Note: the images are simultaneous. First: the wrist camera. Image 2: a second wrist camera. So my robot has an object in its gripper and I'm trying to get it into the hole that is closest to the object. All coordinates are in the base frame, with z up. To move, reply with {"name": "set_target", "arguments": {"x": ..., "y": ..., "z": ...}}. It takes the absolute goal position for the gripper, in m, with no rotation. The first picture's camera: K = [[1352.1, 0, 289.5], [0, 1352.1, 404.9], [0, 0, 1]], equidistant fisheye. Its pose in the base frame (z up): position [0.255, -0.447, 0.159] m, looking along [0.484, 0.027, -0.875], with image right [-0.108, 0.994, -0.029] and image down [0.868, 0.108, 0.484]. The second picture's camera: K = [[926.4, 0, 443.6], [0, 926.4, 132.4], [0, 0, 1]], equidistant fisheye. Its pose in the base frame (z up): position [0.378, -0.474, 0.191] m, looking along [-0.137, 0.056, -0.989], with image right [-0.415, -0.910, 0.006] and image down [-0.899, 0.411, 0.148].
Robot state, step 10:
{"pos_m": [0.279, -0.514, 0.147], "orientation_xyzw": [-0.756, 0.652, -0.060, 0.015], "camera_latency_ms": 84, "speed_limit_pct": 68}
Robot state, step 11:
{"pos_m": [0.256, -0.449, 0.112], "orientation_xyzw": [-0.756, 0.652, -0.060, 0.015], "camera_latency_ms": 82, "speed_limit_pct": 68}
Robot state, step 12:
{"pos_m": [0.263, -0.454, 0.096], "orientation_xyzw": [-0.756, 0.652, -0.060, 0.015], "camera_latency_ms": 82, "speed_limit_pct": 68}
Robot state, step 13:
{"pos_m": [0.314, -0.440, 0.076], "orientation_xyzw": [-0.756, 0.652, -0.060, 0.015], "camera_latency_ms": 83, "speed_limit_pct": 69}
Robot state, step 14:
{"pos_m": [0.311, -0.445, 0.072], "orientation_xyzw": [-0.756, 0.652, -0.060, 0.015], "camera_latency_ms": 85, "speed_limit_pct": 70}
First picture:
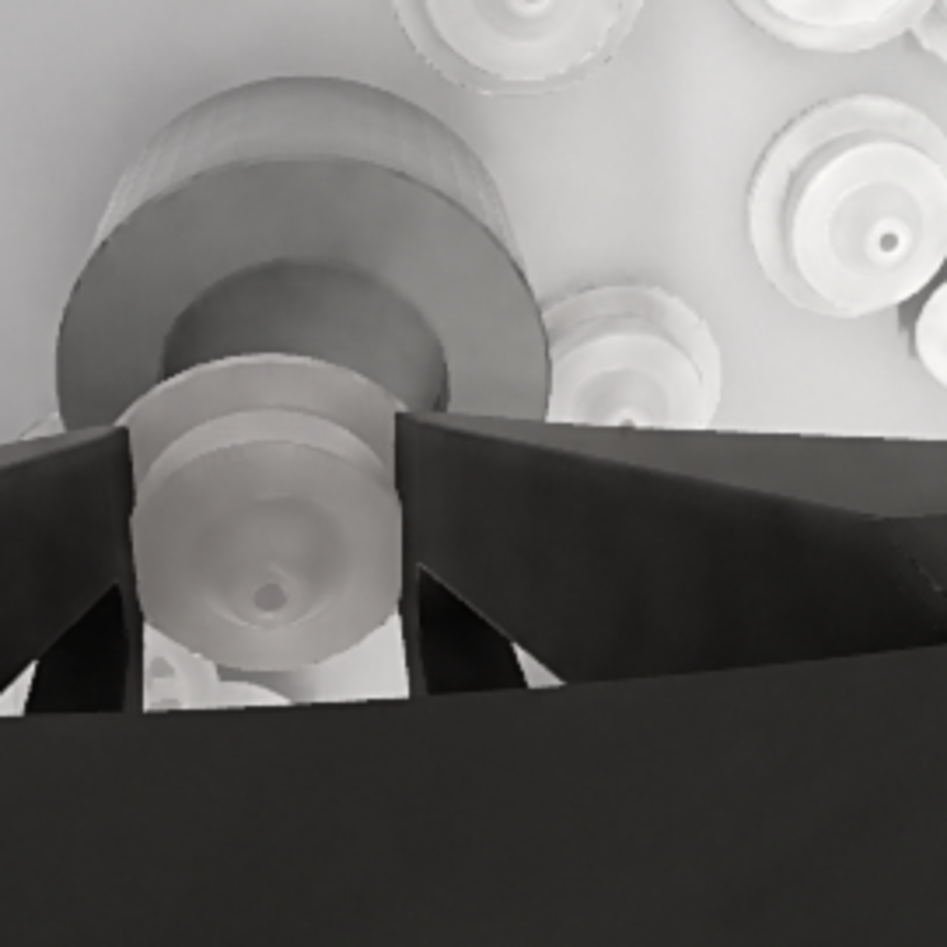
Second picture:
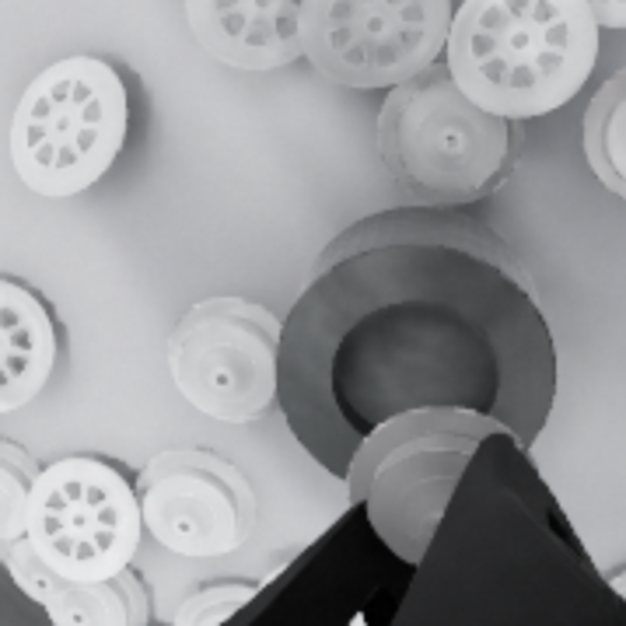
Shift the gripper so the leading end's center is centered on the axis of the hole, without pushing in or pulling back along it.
{"name": "set_target", "arguments": {"x": 0.317, "y": -0.442, "z": 0.072}}
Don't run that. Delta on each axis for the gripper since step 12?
[0.048, 0.009, -0.024]
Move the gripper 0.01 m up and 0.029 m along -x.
{"name": "set_target", "arguments": {"x": 0.282, "y": -0.445, "z": 0.082}}
